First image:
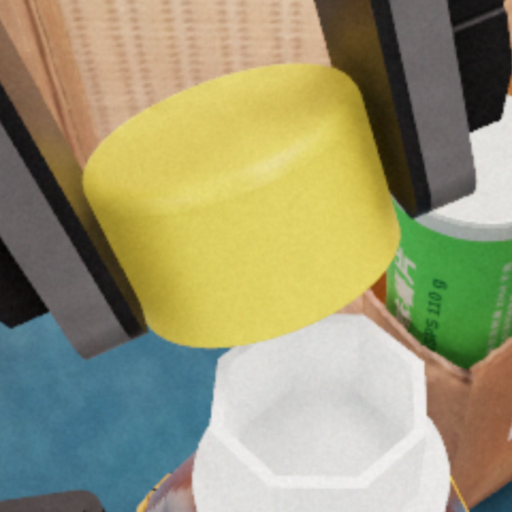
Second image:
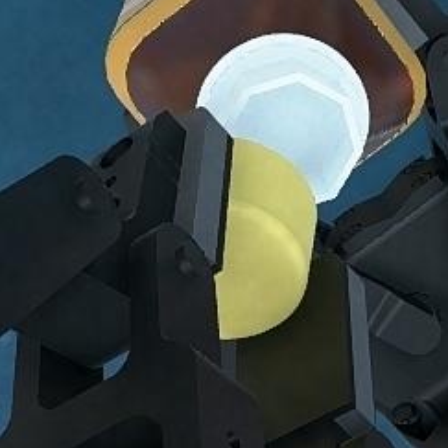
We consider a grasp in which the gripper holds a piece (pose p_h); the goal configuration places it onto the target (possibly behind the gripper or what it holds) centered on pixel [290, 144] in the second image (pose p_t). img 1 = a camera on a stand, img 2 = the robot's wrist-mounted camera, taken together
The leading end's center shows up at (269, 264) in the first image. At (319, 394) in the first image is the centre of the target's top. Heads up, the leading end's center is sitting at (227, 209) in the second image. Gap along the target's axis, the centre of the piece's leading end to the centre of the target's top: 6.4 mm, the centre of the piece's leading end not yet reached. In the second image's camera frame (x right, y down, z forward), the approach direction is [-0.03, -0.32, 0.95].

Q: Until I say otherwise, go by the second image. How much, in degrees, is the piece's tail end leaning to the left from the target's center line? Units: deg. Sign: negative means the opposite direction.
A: 14
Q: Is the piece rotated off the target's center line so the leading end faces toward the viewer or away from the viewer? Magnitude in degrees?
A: Toward, 18 degrees
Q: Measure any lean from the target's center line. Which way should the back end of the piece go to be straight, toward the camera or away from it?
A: Toward the camera, by 18°.
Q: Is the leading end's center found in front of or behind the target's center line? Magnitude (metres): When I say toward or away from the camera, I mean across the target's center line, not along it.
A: Behind, 0.007 m
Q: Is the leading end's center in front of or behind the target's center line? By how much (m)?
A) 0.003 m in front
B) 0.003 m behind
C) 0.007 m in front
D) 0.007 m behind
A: D
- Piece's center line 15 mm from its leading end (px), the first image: (223, 144)
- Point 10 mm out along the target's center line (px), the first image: (318, 338)
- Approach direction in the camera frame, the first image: [-0.01, 0.56, 0.83]
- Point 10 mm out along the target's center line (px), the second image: (295, 160)
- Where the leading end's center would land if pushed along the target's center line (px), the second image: (225, 197)
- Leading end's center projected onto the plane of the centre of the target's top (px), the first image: (272, 302)
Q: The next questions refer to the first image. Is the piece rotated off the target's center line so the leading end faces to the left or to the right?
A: Right
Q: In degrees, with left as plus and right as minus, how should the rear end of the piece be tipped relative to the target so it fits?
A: -15°
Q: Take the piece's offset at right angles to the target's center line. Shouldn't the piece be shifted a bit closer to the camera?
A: Yes
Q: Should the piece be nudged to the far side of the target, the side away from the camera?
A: No
